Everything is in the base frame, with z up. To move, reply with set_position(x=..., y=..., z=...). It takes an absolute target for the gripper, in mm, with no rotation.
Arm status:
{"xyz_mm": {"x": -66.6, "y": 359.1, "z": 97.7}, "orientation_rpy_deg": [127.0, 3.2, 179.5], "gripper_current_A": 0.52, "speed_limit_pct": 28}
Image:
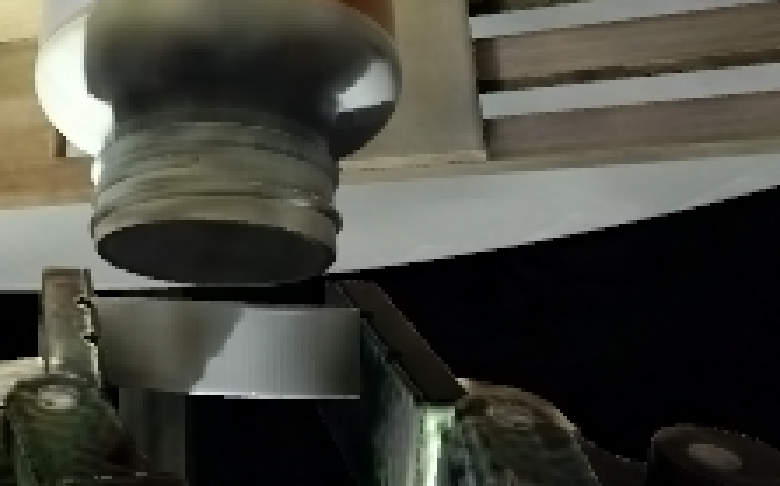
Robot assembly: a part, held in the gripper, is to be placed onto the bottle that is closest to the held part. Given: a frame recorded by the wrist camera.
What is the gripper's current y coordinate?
359.1 mm

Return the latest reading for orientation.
[127.0, 3.2, 179.5]

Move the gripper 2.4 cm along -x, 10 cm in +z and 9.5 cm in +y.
set_position(x=-90.6, y=454.1, z=197.7)
